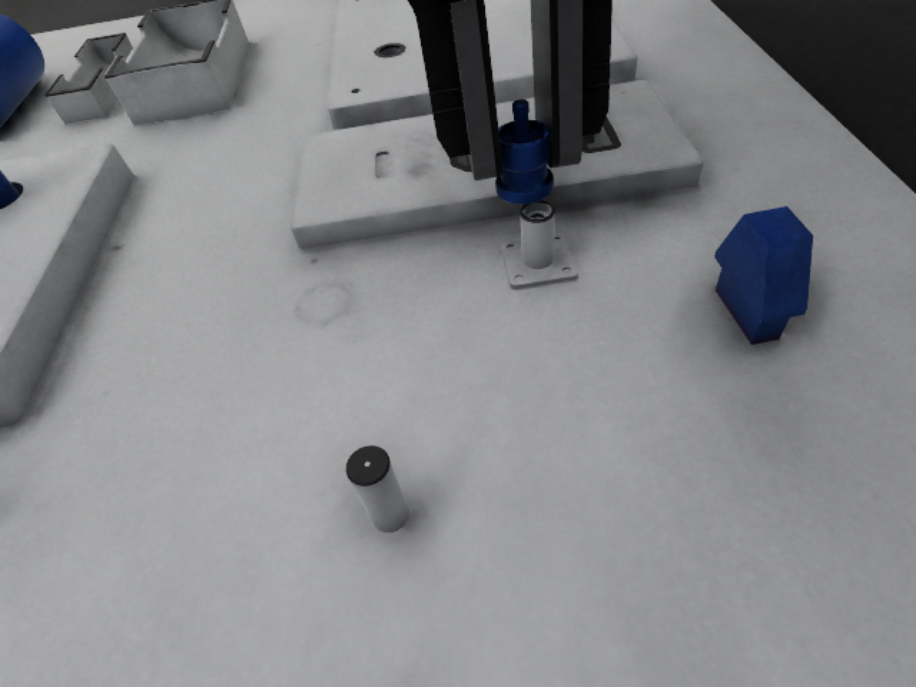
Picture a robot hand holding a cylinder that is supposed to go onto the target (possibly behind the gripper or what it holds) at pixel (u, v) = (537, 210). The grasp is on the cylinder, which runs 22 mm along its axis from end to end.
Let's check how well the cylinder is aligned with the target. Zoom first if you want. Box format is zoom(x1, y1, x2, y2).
zoom(410, 30, 630, 250)
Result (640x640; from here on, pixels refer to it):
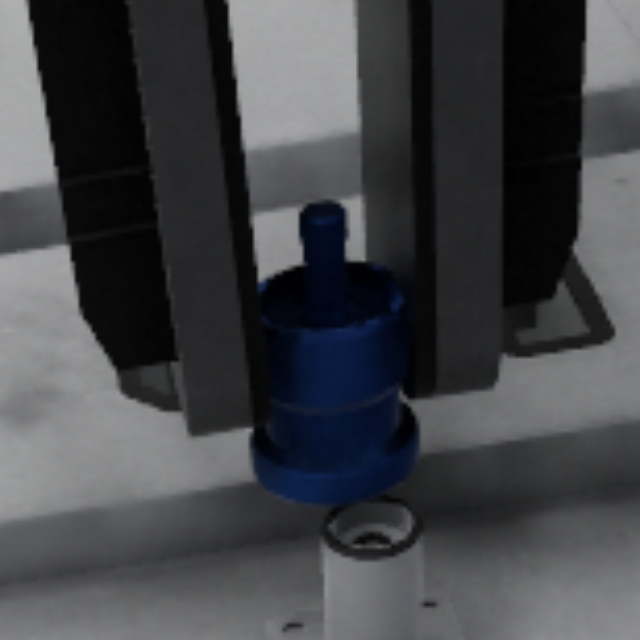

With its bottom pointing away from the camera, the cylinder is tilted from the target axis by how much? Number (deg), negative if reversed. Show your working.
Bottom at (335, 463)
20 mm back along its center line: (324, 237)
If it were straight, that would be at (327, 245)
The difference has a component of 8.8 px farther from the camera
At about 6.61 px/mm, that's 8.8 / 6.61 = 1.3 mm
Its rear end leans asin(1.3 / 20) = 4° that way, so its bottom points closer to the camera
Answer: -4

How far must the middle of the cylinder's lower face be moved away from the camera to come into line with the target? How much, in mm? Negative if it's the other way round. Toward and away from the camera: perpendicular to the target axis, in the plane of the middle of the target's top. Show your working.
Bottom at (335, 463), target at (371, 522)
Gap along the axis ≈ 1.0 mm
Pushed straight on, it lands at (335, 472)
Its miss has a component of 51.9 px farther from the camera
Scale that way ≈ 7.16 px/mm
Offset = 51.9 / 7.16 = 7.2 mm
Answer: -7.2

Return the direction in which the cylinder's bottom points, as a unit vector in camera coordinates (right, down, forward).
[0.12, 0.69, 0.71]

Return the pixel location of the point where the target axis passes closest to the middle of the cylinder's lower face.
(371, 512)

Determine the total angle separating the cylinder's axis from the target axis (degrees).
4
